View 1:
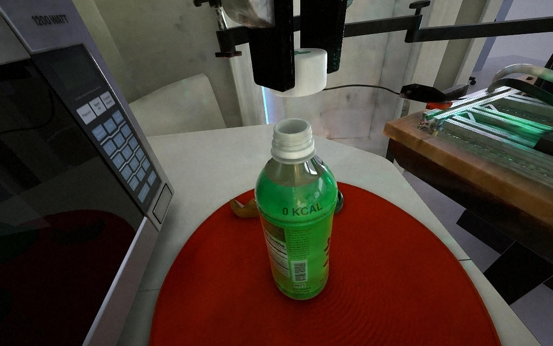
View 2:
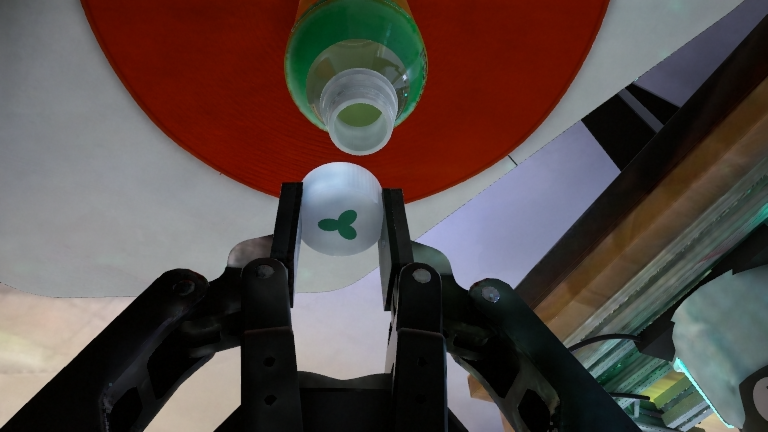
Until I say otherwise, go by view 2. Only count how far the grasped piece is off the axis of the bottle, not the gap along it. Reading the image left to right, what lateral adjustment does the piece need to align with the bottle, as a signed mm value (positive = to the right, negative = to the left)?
+8.4 mm
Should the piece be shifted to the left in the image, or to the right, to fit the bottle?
It should be shifted to the right.
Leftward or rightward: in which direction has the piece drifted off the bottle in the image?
Leftward
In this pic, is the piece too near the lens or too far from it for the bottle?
Too far
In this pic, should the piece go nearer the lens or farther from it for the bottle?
Nearer
